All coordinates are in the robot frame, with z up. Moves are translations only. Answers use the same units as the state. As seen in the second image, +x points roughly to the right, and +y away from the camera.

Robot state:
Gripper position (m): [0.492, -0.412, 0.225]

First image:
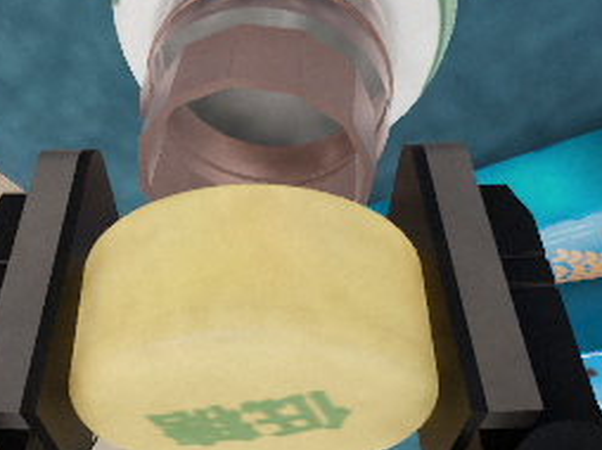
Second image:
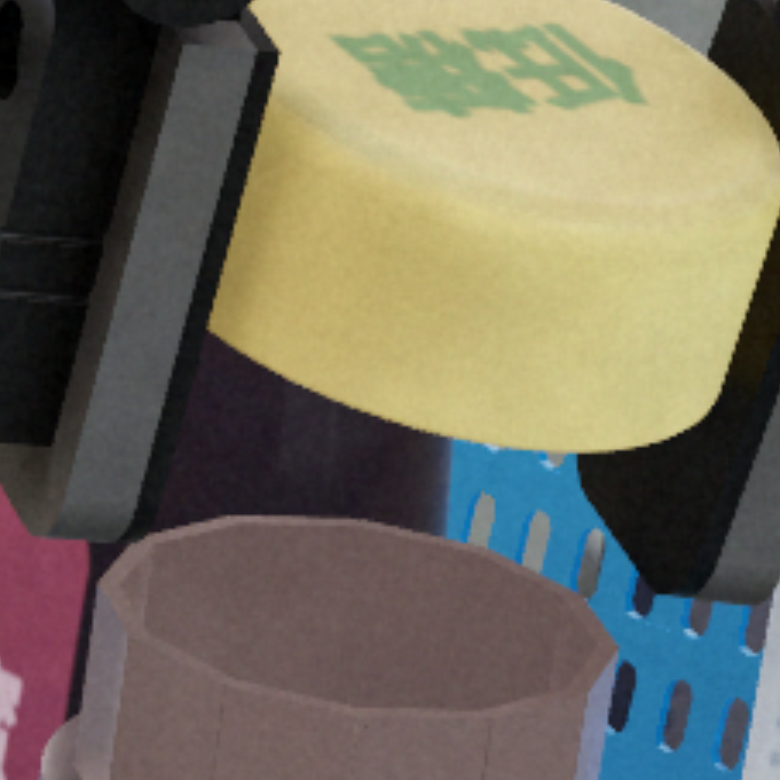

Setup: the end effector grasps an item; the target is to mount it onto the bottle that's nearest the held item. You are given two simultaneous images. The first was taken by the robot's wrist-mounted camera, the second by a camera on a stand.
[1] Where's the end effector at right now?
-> [0.492, -0.412, 0.225]
